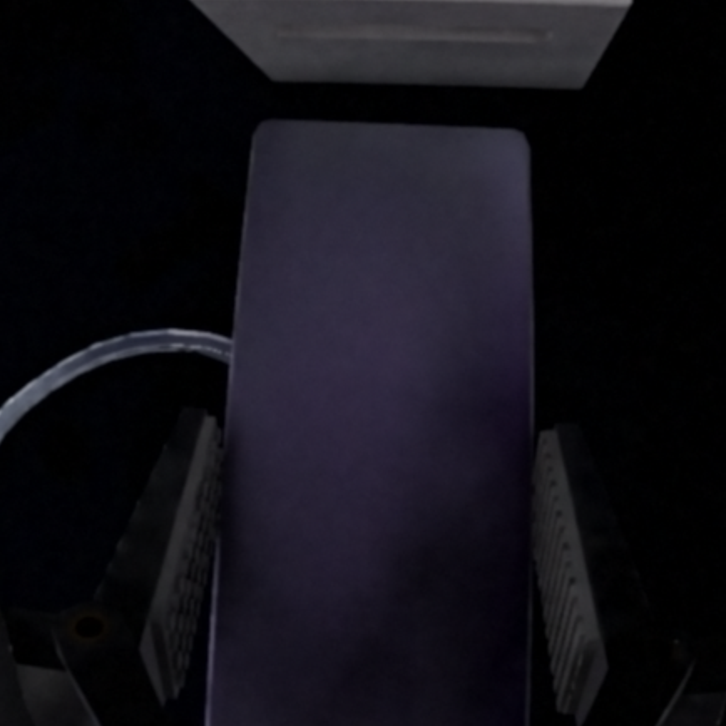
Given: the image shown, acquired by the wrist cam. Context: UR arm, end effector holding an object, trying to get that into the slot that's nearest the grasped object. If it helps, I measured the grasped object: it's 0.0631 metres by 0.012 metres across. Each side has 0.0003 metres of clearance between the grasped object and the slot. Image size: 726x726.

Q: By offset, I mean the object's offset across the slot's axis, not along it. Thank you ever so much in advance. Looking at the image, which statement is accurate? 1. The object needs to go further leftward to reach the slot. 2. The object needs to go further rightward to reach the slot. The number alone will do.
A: 2
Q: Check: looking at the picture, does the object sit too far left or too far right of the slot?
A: Too far left
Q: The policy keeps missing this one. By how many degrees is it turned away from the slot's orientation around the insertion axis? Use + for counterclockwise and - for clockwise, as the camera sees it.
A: -5°
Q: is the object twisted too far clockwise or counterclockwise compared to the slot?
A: clockwise
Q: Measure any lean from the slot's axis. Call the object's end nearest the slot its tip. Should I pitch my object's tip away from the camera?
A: No.
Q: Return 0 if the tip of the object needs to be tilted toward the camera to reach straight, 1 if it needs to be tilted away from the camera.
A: 0
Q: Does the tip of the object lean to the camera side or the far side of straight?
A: It leans to the far side, by 19°.
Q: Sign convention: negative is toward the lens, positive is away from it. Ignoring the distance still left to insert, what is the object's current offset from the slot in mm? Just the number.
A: 11
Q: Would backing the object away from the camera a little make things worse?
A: Yes
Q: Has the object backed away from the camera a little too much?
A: Yes
